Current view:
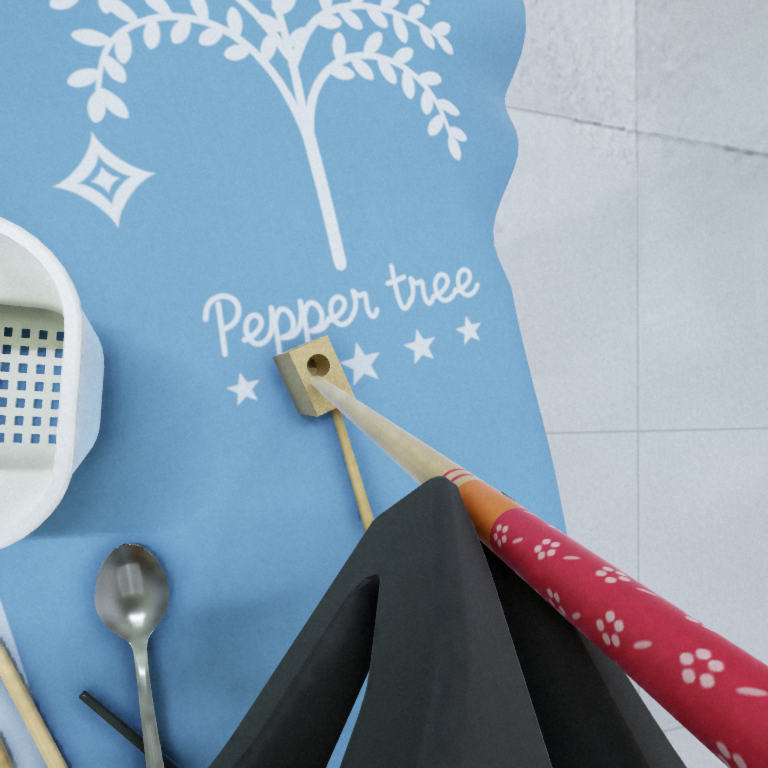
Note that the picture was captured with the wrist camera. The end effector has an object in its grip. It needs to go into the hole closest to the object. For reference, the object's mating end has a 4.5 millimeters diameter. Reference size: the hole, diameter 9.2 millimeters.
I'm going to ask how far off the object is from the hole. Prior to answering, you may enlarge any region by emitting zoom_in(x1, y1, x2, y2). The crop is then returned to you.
zoom_in(260, 320, 370, 430)
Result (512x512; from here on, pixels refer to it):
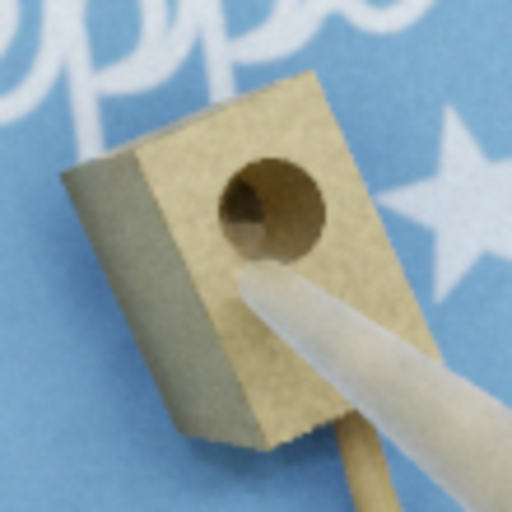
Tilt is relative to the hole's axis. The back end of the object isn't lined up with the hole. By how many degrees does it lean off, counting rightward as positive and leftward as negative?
-6°
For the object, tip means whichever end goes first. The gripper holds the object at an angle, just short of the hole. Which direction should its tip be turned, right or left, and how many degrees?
Left, 6 degrees
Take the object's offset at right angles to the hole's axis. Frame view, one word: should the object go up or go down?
up
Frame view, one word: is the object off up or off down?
down
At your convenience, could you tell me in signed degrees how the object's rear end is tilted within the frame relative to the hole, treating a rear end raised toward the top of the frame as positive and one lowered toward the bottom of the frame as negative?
-7°
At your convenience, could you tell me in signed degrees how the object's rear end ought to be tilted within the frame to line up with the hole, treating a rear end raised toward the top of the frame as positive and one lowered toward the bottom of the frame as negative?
+7°
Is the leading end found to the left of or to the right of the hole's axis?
left
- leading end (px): x=264, y=284
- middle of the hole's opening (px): x=272, y=212
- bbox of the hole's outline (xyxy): [218, 157, 325, 266]
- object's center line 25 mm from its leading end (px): x=310, y=320
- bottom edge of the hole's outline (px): x=272, y=267
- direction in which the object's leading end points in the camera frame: [-0.24, -0.11, 0.97]
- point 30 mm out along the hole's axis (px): x=366, y=197
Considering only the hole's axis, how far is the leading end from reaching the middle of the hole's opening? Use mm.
Hard to tell when looking along the axis: about 0 to 20 mm. A side view would help.
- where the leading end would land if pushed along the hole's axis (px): x=229, y=286
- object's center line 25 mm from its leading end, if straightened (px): x=344, y=280
